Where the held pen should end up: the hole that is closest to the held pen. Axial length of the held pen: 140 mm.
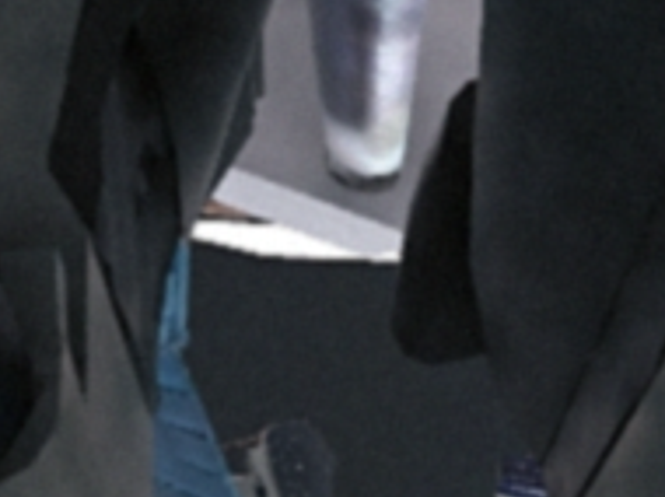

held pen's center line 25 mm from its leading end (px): (363, 122)
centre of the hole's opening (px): (361, 167)

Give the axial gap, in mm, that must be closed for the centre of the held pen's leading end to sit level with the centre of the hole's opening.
Unclear from nearly end-on: probably 0 to 8 mm. A look from the side would help.
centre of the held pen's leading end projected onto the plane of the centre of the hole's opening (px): (361, 167)

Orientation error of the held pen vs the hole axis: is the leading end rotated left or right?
right

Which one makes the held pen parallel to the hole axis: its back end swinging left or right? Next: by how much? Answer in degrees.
12° right
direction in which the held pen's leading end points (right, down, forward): [0.08, 0.12, 0.99]
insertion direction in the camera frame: [-0.13, 0.02, 0.99]
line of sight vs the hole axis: 13°

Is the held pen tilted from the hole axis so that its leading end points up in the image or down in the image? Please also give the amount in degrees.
6° down
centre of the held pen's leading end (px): (364, 166)
